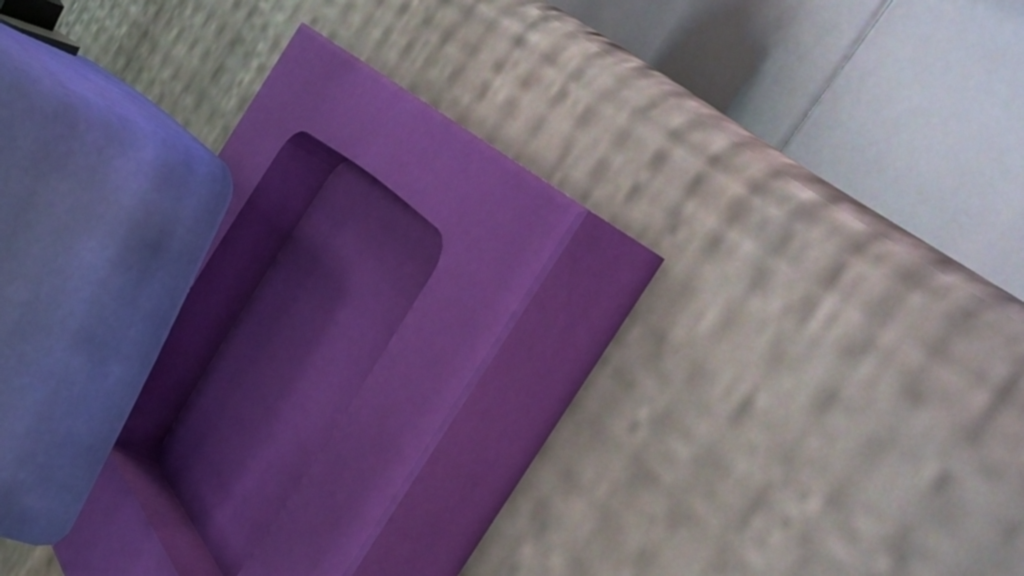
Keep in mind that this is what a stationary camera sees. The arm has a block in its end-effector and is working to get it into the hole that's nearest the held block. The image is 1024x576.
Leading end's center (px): x=85, y=290
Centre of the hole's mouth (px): x=257, y=347
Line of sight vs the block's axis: 64°
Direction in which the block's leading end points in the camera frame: [0.72, 0.28, 0.64]
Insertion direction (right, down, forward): [0.71, 0.42, 0.56]
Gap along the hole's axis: 24.3 mm
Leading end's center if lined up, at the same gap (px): x=140, y=289
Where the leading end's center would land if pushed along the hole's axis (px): x=198, y=345

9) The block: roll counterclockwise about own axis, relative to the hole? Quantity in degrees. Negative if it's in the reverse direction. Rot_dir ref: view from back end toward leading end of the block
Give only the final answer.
1

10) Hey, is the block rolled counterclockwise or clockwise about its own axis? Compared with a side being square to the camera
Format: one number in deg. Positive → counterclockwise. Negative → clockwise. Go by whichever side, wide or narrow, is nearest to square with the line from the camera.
-16

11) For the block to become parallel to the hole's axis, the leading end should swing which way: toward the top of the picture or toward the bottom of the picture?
Down

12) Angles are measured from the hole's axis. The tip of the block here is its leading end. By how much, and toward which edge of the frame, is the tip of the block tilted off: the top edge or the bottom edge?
8° toward the top edge

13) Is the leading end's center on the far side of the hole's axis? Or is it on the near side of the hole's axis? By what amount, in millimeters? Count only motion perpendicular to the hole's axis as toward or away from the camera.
Far side, 21.3 mm

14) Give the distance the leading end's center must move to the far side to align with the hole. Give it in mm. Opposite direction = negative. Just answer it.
-21.3

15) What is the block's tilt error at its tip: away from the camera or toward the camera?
The tip is off by 5° away from the camera.

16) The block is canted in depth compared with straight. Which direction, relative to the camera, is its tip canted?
Away from the camera
